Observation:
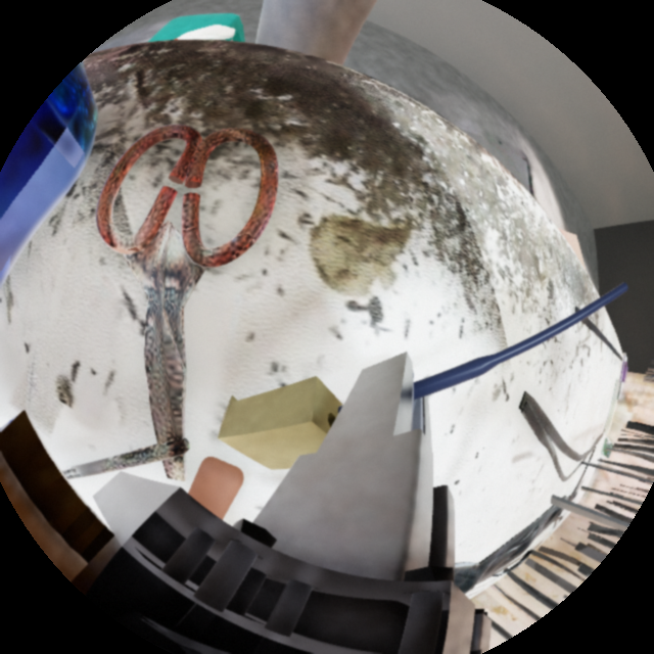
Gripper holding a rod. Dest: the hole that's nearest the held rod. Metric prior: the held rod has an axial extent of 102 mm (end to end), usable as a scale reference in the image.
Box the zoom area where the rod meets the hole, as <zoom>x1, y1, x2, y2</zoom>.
<zoom>290, 370, 400, 480</zoom>
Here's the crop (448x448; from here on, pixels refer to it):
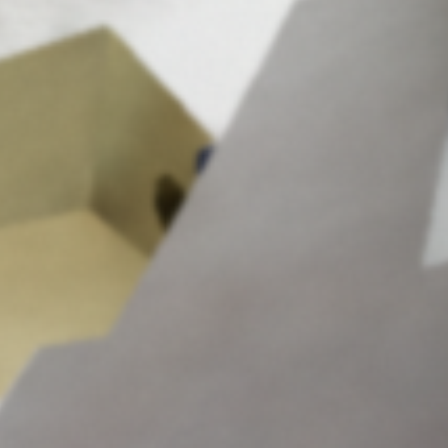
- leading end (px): [212, 174]
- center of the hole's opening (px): [173, 209]
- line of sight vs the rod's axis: 59 degrees
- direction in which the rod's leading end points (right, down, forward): [-0.80, 0.39, 0.45]
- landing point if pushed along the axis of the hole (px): [155, 188]
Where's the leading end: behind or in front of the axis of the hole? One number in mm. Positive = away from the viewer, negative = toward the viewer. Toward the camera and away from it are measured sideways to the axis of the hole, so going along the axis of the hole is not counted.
-2.2
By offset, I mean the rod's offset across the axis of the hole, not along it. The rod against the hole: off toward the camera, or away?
toward the camera
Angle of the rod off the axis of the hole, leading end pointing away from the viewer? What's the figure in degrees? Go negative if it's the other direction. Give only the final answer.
7
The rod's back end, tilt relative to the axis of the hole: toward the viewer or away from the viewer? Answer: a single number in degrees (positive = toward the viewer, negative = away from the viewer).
7
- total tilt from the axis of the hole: 7 degrees
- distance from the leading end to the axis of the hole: 3.0 mm
